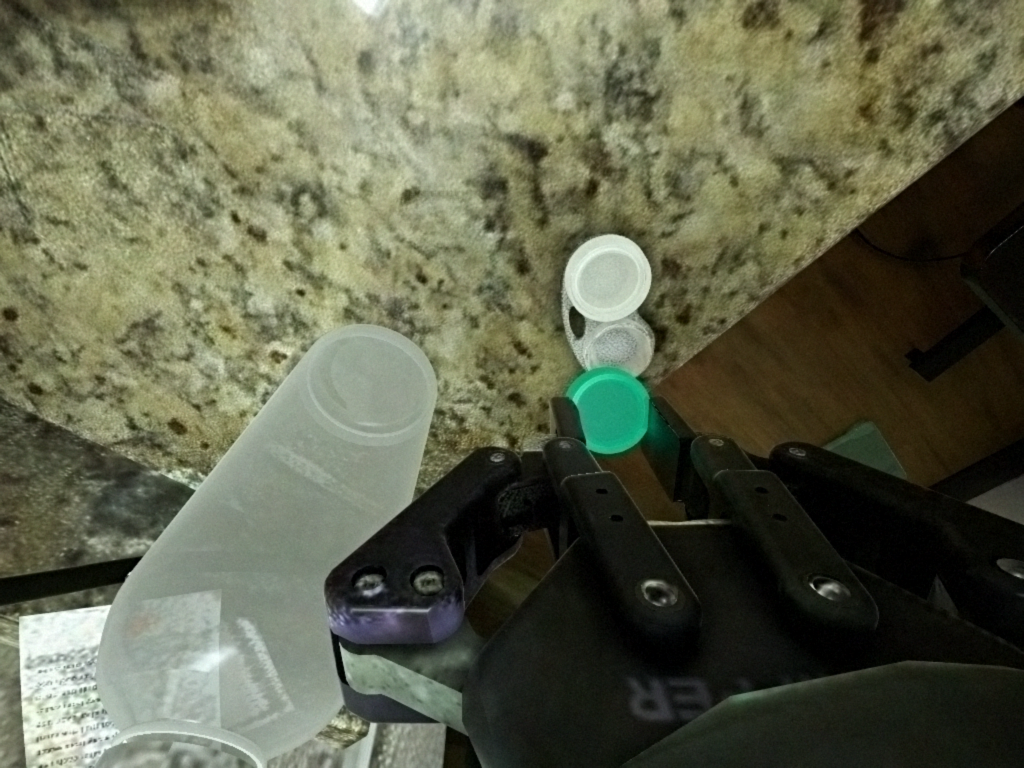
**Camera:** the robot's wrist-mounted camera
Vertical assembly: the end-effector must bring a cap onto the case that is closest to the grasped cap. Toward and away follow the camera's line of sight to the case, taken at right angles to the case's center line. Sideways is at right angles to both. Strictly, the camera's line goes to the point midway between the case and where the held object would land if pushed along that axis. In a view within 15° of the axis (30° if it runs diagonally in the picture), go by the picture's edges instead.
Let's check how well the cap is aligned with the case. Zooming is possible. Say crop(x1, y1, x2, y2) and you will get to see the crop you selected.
crop(520, 280, 710, 470)
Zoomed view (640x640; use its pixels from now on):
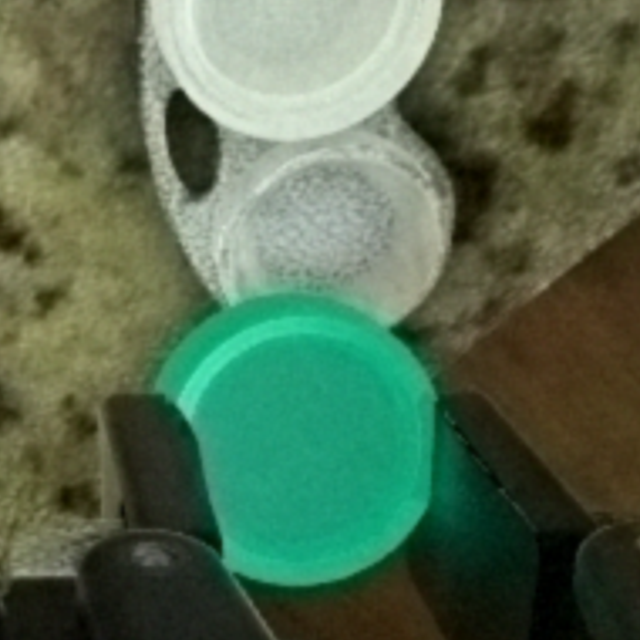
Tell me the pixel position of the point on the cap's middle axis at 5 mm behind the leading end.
x=295, y=442
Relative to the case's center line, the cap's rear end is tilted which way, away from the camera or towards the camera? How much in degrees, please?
towards, 22°
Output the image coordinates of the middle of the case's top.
x=334, y=253
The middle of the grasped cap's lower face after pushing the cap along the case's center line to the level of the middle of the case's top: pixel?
x=247, y=318
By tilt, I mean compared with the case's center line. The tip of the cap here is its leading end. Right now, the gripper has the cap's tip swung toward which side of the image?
Left
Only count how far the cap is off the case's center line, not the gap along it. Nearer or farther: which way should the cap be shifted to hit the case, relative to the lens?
Nearer
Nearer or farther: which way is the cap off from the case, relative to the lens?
Farther
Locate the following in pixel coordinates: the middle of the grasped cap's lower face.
x=285, y=432
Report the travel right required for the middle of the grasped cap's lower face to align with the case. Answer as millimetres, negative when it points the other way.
13
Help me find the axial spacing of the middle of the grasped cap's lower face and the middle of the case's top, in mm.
24 mm
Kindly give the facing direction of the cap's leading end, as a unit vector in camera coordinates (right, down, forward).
[-0.01, -0.14, 0.99]
